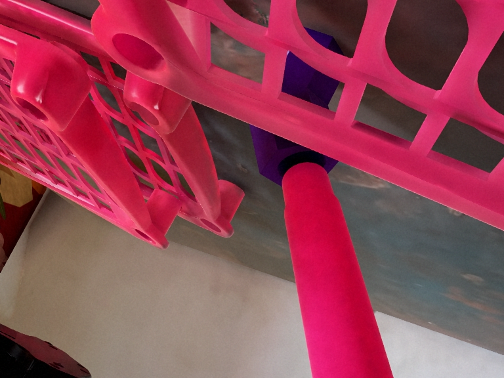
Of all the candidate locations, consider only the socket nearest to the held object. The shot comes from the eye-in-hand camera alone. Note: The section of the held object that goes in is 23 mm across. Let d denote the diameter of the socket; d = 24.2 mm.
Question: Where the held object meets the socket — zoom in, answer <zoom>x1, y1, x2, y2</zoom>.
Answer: <zoom>190, 80, 450, 340</zoom>
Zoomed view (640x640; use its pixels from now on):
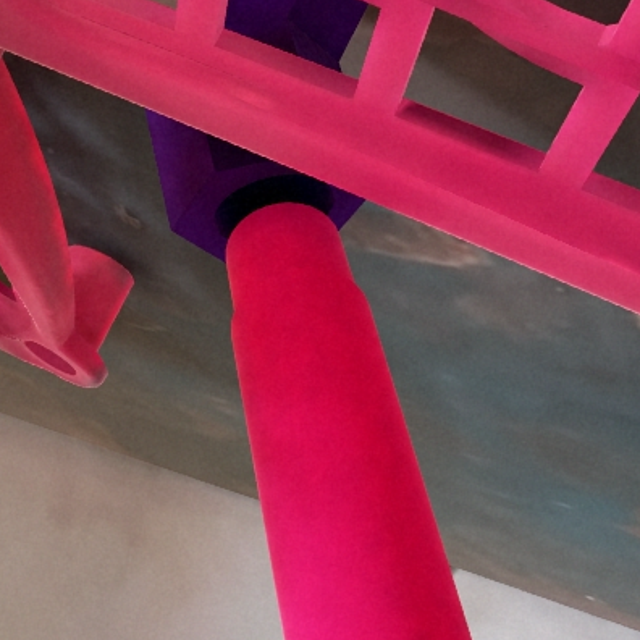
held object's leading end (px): (282, 249)
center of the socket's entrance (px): (274, 210)
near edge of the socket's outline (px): (265, 178)
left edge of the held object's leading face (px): (226, 263)
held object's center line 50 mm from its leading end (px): (322, 416)
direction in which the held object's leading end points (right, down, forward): [-0.06, -0.58, 0.82]
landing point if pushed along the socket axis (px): (274, 218)
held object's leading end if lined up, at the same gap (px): (281, 241)
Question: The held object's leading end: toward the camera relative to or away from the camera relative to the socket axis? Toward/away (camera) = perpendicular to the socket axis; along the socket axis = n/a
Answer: away
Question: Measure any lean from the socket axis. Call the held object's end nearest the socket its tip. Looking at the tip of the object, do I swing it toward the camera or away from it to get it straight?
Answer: Toward
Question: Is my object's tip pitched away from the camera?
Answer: Yes.
